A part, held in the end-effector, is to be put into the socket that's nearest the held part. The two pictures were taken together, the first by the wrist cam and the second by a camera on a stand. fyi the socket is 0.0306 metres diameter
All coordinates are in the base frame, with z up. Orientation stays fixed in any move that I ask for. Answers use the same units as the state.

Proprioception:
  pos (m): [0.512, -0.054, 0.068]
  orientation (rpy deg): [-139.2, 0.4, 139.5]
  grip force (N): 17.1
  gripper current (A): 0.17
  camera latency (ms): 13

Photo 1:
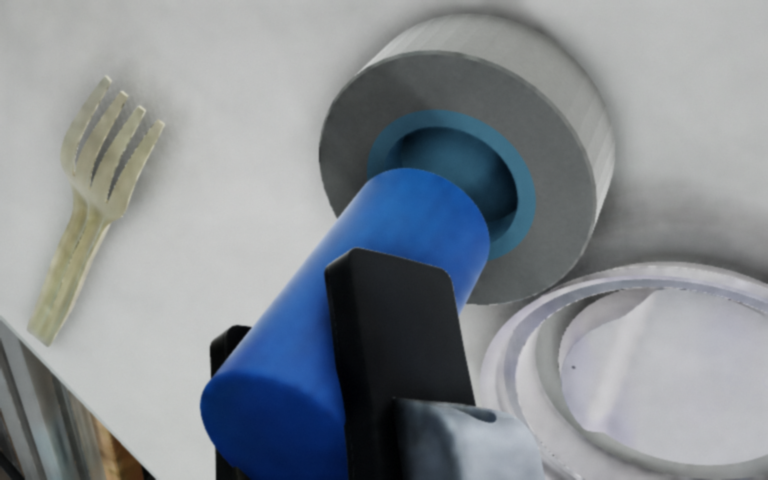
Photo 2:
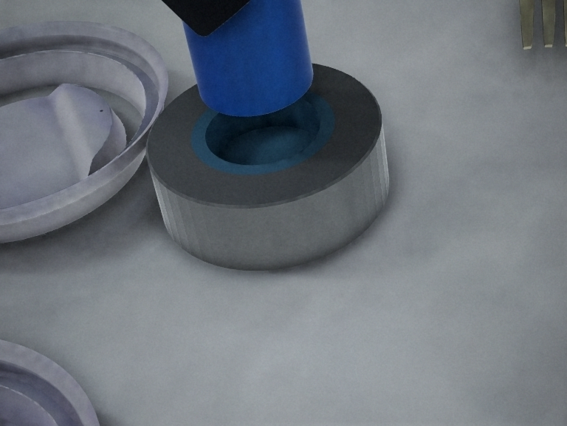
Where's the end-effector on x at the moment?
0.512 m
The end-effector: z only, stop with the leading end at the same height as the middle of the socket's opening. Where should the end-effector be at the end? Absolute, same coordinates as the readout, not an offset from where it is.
[0.512, -0.054, 0.056]
